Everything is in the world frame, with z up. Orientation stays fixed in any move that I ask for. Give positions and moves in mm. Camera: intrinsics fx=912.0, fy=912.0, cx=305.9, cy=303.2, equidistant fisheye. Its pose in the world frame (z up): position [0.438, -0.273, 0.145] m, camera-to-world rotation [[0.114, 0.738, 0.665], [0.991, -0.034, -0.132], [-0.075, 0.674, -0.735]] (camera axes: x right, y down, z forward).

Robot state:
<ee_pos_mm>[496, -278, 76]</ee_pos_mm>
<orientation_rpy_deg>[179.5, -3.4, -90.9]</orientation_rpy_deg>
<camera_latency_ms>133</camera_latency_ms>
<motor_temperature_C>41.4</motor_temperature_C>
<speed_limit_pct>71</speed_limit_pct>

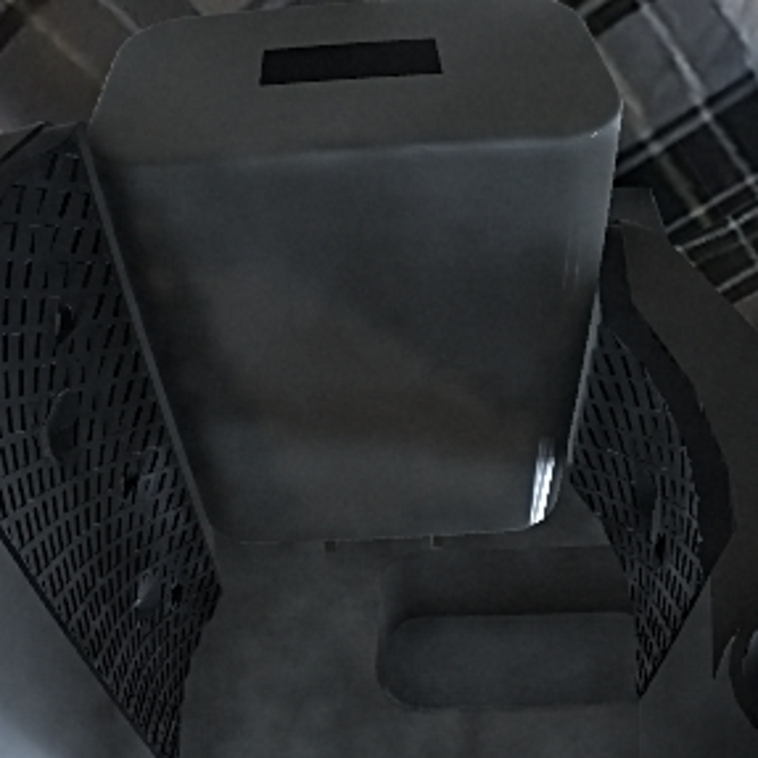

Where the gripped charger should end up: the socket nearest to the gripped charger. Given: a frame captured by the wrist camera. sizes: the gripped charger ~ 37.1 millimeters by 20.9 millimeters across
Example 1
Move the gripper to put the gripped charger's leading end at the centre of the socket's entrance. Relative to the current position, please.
[8, 18, 9]

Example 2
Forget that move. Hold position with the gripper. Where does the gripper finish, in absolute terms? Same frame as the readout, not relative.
[496, -278, 76]
